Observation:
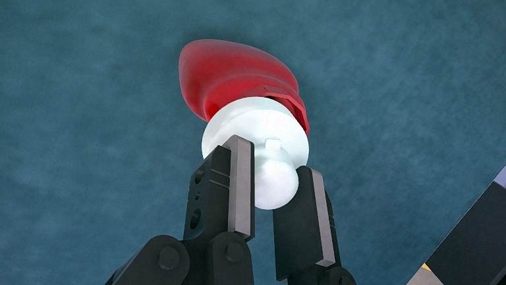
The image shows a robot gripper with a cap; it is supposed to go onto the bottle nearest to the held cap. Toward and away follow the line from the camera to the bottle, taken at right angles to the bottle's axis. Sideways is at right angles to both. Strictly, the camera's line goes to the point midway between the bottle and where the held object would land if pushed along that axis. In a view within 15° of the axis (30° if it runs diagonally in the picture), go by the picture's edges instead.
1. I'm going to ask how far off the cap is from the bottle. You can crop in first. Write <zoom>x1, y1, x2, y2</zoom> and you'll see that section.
<zoom>120, 20, 350, 250</zoom>
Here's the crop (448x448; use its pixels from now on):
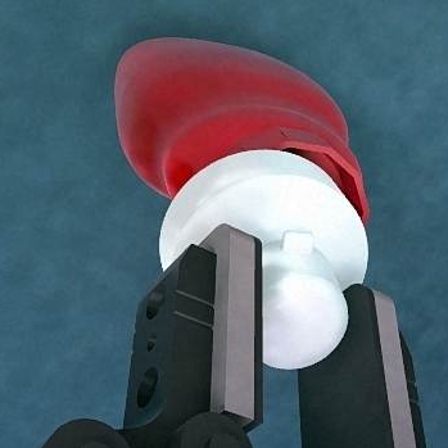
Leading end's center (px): [255, 238]
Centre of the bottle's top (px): [291, 220]
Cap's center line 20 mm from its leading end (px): [278, 285]
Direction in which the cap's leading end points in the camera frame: [-0.23, -0.46, 0.86]
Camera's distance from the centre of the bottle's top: 17.8 cm
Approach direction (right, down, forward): [-0.18, -0.37, 0.91]
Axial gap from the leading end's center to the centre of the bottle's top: 4 mm
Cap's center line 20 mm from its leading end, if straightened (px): [273, 276]
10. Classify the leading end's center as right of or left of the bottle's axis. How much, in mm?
9 mm left
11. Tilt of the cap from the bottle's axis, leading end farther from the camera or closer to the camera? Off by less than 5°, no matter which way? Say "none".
Closer
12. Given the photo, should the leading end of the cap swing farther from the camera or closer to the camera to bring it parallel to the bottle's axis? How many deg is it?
7° farther
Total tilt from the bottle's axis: 7°
